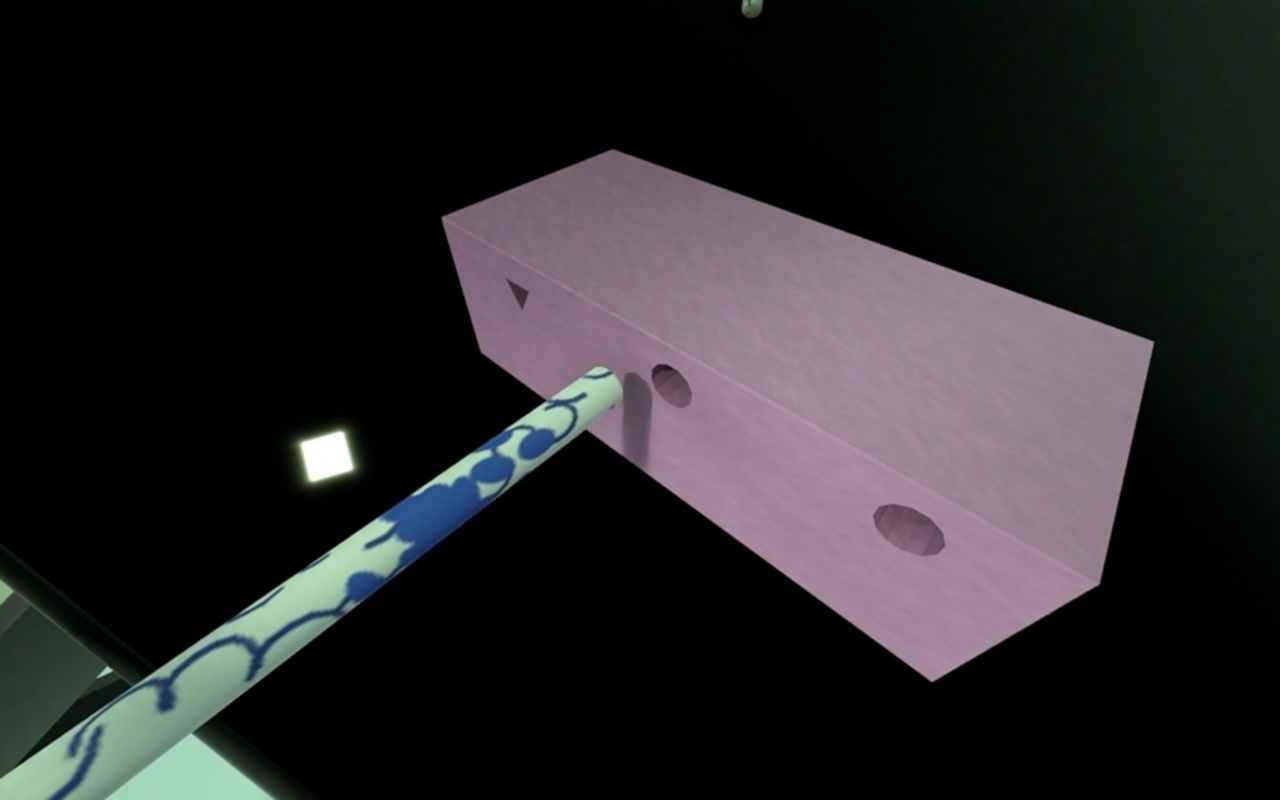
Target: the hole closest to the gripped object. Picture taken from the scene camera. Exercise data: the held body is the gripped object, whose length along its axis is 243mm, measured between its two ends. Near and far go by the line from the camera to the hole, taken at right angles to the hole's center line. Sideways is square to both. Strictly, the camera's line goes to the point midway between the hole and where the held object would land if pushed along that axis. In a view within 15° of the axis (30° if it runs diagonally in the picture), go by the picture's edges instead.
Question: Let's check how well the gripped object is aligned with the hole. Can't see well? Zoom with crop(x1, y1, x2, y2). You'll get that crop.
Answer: crop(450, 260, 730, 540)
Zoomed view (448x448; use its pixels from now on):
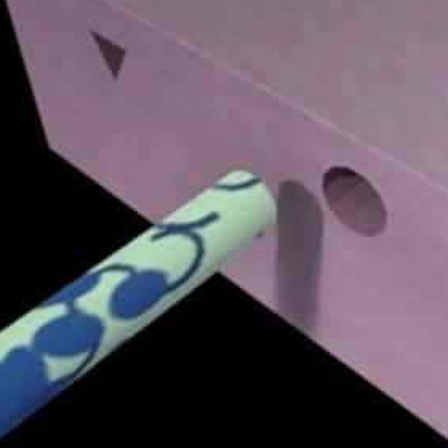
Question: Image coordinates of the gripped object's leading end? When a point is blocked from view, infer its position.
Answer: (258, 196)
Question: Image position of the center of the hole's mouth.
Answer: (353, 202)
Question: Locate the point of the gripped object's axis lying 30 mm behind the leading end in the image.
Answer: (9, 377)
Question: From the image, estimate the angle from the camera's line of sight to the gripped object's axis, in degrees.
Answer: 61°
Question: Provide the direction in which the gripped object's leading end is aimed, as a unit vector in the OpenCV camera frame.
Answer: [0.68, -0.53, 0.51]
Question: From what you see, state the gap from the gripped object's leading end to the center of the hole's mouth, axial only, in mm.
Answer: 7 mm
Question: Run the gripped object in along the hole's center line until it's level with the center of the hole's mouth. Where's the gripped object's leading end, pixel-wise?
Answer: (300, 164)
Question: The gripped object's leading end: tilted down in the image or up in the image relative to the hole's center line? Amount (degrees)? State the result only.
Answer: down, 1°
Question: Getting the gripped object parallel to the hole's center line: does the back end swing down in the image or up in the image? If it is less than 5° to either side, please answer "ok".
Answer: ok
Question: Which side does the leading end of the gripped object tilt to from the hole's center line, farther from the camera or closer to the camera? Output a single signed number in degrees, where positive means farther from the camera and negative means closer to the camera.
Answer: -1
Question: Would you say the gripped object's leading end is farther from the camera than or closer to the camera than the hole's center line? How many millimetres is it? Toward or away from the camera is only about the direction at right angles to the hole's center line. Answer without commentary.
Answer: farther, 3 mm
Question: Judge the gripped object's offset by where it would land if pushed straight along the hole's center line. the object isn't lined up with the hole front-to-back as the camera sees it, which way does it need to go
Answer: forward, toward the camera
